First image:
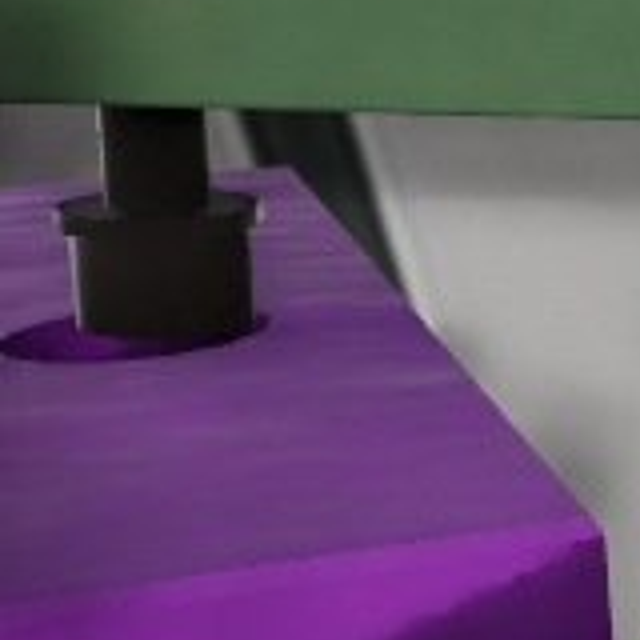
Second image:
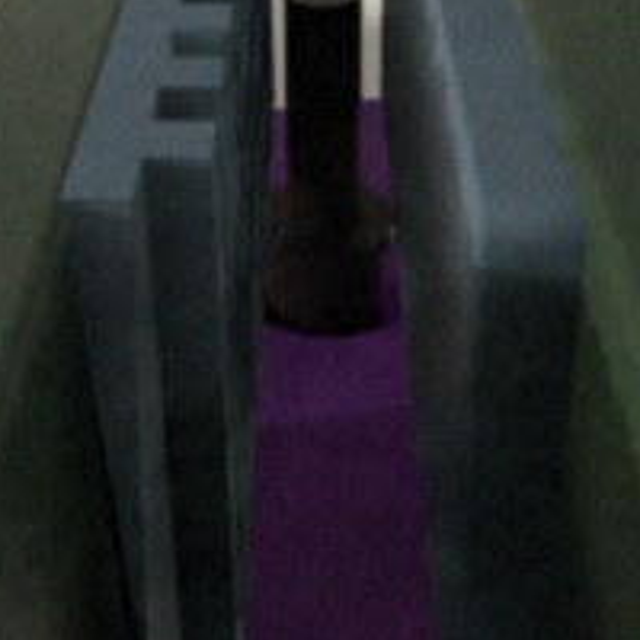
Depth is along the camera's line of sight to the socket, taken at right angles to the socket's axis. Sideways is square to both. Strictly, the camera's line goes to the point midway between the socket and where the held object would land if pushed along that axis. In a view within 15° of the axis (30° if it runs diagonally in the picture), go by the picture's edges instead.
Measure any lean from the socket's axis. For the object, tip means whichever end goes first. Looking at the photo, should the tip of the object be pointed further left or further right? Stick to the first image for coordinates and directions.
It should be pointed further right.

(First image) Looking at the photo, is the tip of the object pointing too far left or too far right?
It's pointing too far left.

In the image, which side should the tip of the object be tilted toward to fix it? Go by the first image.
Right

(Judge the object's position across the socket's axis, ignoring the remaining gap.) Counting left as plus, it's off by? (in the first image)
-2 mm

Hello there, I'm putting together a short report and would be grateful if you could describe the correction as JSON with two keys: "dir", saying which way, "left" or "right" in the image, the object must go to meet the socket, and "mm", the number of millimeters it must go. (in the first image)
{"dir": "left", "mm": 2}

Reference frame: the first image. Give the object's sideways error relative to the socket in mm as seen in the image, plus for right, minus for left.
+2 mm
